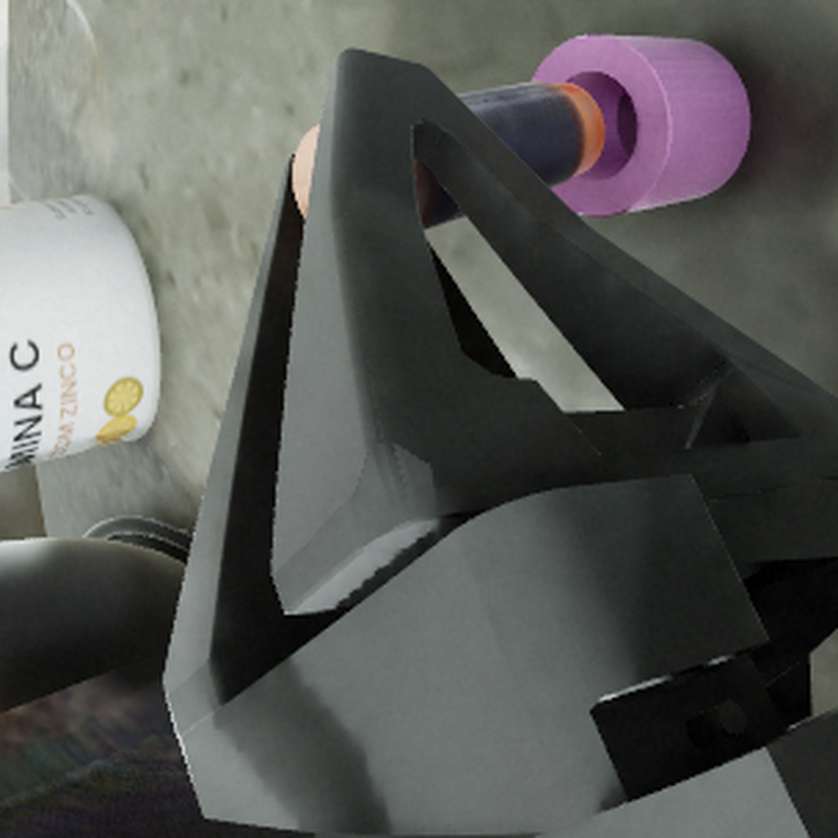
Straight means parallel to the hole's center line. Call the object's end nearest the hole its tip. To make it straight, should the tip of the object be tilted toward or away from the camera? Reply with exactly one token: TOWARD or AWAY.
TOWARD
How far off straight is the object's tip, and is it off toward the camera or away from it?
5°, away from the camera
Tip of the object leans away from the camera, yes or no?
Yes
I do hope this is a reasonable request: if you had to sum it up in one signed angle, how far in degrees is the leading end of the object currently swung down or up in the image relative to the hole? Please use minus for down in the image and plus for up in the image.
+5°
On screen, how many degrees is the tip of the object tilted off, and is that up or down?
5°, up
